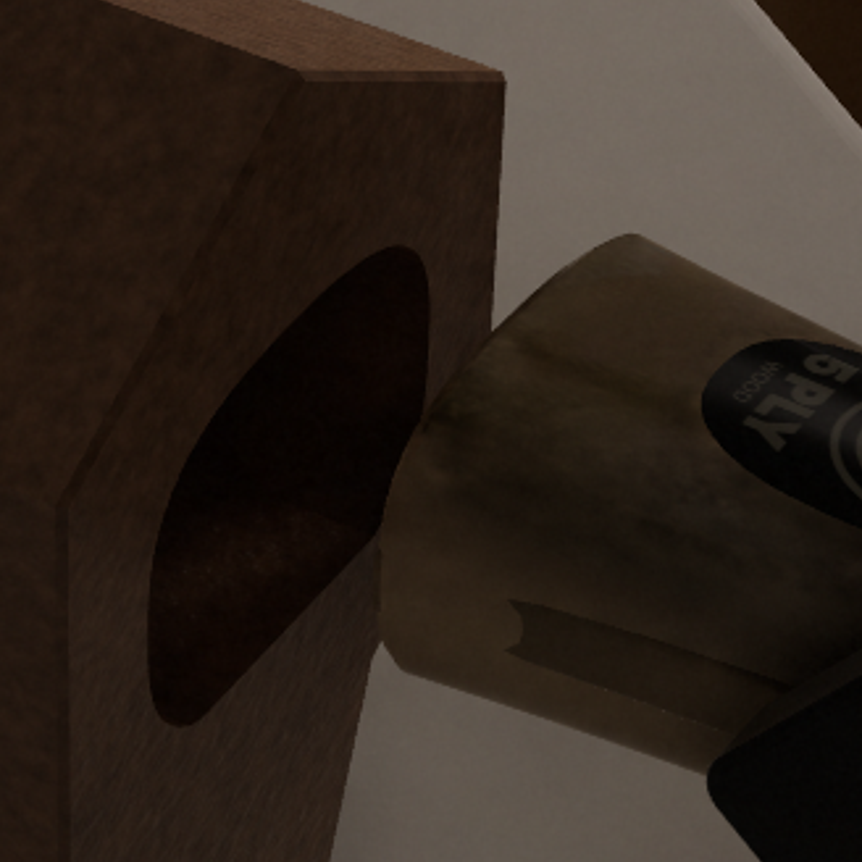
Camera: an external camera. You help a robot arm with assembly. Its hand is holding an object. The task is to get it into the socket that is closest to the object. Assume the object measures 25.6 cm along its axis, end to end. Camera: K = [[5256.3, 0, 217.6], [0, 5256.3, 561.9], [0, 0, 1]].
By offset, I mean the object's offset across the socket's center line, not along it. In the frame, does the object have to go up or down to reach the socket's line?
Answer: It has to go down in the frame.
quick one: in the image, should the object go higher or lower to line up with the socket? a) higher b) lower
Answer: b
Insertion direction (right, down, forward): [-0.85, -0.34, 0.40]
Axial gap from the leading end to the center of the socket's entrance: 0.85 cm
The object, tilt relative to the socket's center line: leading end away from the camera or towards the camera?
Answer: Away
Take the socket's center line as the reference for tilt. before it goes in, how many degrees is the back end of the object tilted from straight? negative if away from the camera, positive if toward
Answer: +3°
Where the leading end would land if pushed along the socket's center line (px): (393, 393)
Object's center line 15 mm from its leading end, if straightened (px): (705, 513)
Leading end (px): (504, 436)
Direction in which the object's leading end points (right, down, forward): [-0.81, -0.37, 0.44]
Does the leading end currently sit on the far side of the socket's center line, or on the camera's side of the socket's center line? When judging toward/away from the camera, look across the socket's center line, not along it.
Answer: Far side
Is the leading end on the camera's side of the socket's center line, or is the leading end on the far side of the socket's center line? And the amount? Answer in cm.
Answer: 1.10 cm to the far side
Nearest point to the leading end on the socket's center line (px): (406, 519)
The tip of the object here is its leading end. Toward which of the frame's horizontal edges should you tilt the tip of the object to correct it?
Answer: Toward the bottom edge
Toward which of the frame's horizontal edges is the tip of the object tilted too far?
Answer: Toward the top edge
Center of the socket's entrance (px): (293, 475)
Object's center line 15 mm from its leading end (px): (697, 519)
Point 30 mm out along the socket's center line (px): (701, 636)
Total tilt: 4 deg
